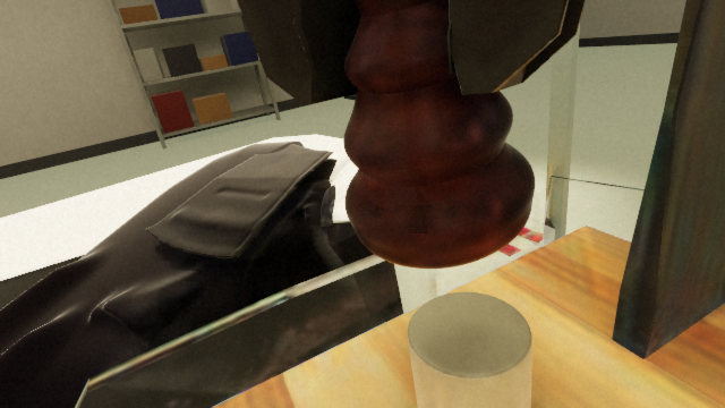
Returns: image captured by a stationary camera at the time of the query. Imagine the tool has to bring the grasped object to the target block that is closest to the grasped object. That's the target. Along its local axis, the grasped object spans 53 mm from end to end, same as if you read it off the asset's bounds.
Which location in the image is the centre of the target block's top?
(466, 327)
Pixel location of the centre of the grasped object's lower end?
(440, 220)
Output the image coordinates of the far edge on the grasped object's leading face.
(438, 181)
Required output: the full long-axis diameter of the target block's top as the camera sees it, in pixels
125 px
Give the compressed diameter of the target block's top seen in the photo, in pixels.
86 px
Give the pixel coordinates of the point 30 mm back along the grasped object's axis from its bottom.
(413, 62)
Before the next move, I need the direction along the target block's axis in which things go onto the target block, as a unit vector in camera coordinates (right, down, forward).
[0.16, 0.90, 0.40]
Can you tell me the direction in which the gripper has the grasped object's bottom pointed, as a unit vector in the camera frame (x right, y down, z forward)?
[0.24, 0.83, 0.51]
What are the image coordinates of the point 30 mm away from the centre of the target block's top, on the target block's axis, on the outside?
(459, 215)
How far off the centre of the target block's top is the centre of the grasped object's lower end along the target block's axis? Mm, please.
32 mm
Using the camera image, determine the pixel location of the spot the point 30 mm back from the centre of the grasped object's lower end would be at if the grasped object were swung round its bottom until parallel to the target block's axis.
(425, 56)
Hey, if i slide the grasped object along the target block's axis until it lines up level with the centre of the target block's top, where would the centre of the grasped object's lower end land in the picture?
(451, 346)
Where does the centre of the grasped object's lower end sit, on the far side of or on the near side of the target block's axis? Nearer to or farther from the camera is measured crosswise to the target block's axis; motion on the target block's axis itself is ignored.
Near side
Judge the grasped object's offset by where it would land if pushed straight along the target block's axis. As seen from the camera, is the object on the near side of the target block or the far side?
near
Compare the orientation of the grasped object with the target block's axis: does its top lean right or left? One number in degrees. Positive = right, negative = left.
-3
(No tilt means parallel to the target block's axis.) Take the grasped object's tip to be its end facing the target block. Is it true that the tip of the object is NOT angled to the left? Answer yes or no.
yes
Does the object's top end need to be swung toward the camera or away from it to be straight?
The top end needs to be swung away from the camera.
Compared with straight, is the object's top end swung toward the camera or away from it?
The top end is swung toward the camera.
